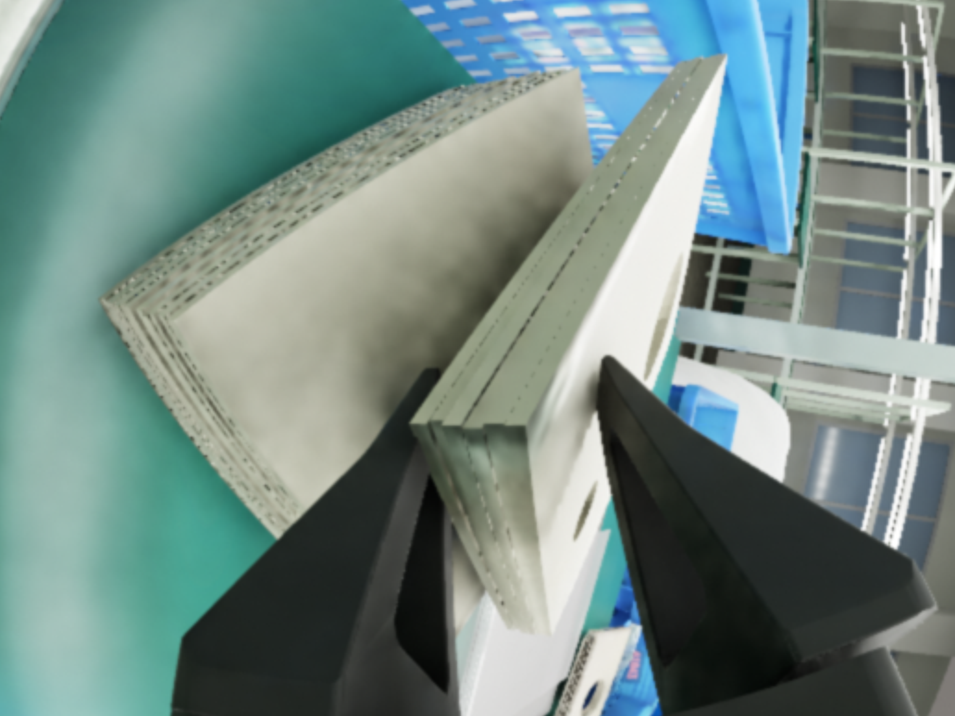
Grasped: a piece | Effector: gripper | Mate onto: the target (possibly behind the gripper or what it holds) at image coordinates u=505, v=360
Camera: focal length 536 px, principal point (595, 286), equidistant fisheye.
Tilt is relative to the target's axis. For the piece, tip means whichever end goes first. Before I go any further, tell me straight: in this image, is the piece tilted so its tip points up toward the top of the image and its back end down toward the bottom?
Yes

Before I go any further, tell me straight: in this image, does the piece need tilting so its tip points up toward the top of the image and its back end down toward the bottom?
No
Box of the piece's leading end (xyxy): [408, 60, 678, 629]
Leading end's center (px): (591, 357)
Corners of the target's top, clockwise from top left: (171, 320), (579, 66), (622, 369), (446, 653)
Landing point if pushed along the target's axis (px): (531, 344)

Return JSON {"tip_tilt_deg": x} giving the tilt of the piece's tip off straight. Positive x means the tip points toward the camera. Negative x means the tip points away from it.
{"tip_tilt_deg": 12}
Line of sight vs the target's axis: 58 degrees
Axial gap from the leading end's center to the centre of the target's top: 24.9 mm

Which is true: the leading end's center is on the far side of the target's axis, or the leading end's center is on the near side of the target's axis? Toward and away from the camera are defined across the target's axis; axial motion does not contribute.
Far side

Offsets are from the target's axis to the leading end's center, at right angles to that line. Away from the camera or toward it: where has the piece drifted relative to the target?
Away from it
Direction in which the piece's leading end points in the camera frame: [-0.94, -0.27, 0.22]
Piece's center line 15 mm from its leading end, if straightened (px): (630, 365)

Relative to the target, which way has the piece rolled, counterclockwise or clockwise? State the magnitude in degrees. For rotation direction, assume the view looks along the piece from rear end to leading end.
Counterclockwise, 5 degrees

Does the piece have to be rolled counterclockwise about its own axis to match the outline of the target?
No
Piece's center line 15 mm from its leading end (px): (631, 369)
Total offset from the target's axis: 17.3 mm
